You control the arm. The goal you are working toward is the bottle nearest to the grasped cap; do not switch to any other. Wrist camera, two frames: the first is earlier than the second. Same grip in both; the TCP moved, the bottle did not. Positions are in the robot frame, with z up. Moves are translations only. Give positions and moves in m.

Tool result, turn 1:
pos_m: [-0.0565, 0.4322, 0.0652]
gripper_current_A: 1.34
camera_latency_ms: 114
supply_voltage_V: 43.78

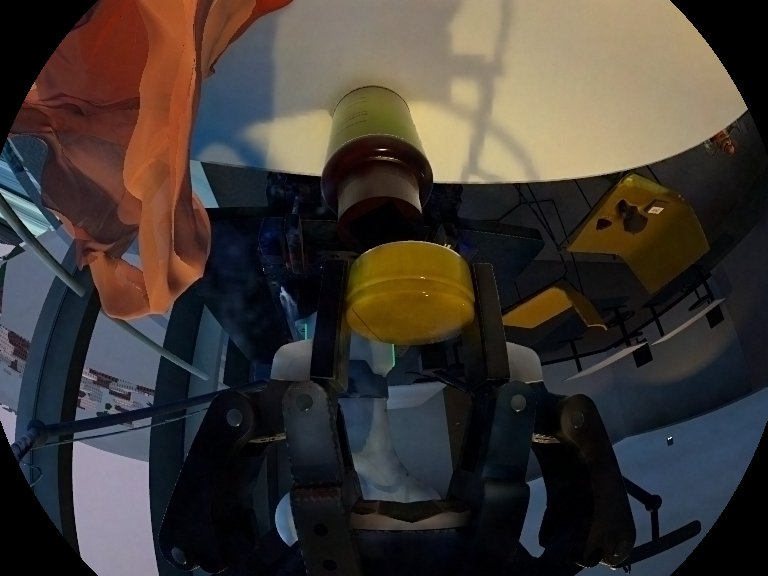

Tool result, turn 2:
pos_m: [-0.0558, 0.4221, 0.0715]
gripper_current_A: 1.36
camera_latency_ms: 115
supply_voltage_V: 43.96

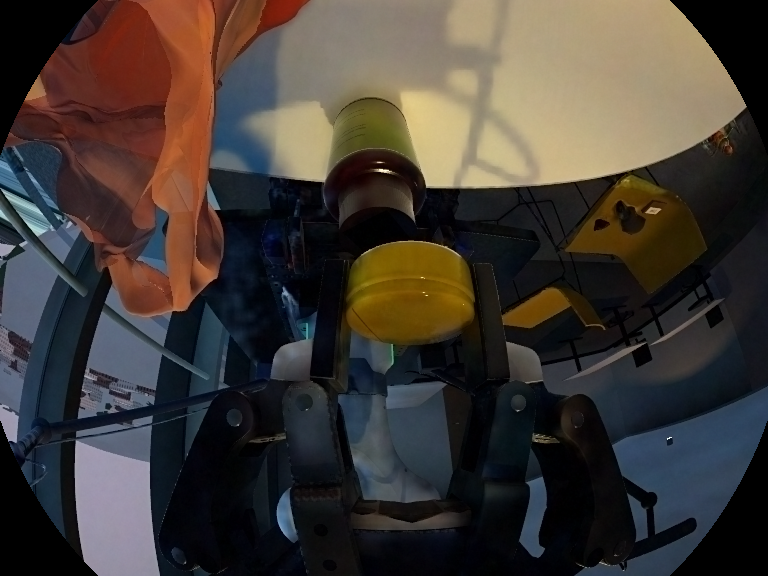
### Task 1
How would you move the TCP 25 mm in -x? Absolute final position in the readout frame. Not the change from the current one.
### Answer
[-0.0808, 0.4221, 0.0715]
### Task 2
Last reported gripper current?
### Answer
1.36 A
